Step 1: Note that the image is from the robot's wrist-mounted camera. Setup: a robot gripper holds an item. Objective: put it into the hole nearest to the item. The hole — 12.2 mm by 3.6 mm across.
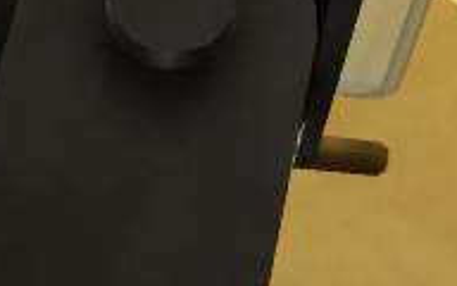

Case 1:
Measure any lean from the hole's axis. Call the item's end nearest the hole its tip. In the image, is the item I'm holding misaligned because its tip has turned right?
No
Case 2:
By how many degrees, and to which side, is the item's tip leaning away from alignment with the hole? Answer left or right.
4 degrees, left
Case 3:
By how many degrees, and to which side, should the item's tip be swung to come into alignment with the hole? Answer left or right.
4 degrees, right
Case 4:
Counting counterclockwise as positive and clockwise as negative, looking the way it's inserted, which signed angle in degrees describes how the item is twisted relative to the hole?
-12°
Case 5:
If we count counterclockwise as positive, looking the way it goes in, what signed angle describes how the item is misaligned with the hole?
-12°
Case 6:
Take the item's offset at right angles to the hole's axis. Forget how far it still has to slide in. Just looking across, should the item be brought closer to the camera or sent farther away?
farther away
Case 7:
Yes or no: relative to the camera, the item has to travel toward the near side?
No
